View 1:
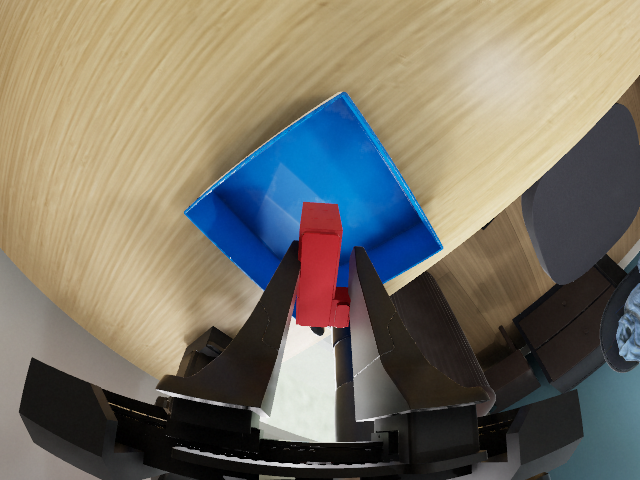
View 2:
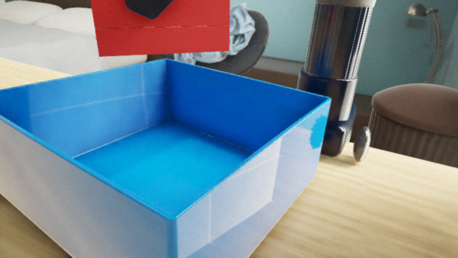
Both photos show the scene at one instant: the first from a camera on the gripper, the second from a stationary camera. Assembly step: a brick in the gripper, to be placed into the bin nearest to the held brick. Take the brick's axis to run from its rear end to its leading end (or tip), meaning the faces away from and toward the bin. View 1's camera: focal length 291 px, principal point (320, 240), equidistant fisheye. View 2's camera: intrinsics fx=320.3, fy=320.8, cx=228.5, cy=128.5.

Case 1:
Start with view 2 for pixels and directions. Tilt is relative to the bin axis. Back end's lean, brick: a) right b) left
b
